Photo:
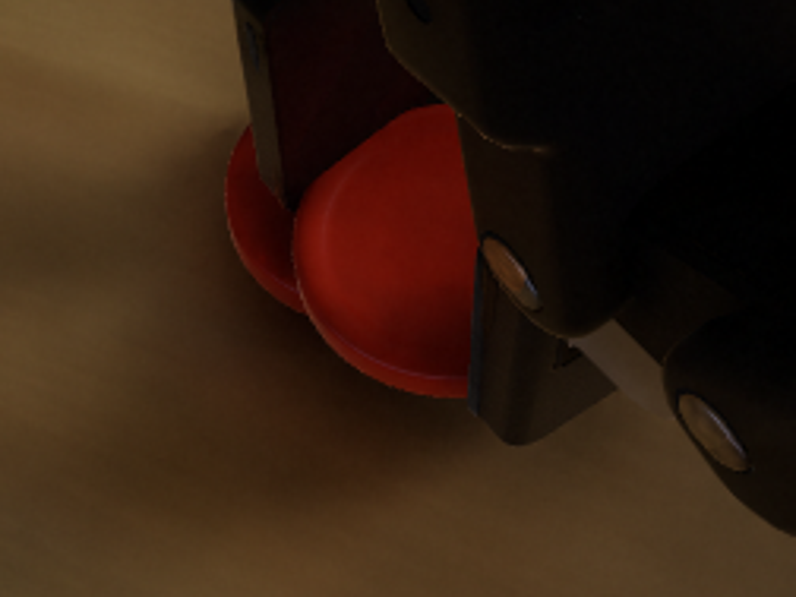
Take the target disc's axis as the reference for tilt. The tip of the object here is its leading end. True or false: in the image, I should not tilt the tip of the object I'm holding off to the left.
False
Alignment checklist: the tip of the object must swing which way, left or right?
left
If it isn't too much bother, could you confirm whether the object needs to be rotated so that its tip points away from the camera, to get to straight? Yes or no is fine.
No
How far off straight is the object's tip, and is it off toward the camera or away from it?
2°, away from the camera
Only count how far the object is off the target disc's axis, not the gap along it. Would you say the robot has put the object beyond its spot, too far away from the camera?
No
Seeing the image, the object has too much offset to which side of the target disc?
The right
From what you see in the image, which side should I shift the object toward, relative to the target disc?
The left
